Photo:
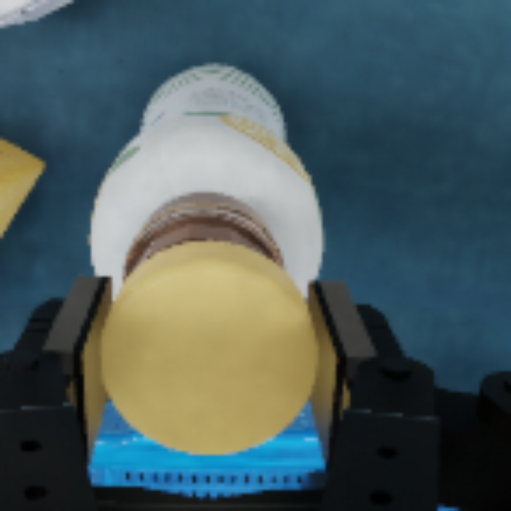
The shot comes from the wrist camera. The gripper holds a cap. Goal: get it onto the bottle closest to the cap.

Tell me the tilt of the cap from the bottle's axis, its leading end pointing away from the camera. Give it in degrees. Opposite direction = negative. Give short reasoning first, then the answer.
Leading end at (209, 335)
10 mm back along its center line: (208, 358)
If it were straight, that would be at (208, 358)
The difference has a component of 0.1 px farther from the camera
At about 4.77 px/mm, that's 0.1 / 4.77 = 0.0 mm
Its rear end leans asin(0.0 / 10) = 0° that way
Answer: 0

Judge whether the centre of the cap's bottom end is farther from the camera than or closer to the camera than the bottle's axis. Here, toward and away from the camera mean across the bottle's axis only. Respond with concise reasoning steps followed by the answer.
Leading end at (209, 335), bottle at (202, 311)
Gap along the axis ≈ 18.8 mm
Pushed straight on, it lands at (210, 299)
Its miss has a component of 12.9 px closer to the camera
Scale that way ≈ 4.17 px/mm
Offset = 12.9 / 4.17 = 3.1 mm
Answer: Closer
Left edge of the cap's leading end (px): (108, 330)
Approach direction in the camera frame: [-0.01, -0.29, 0.96]
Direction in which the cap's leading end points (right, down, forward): [0.00, -0.30, 0.96]
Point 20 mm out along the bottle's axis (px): (200, 351)
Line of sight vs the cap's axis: 25°
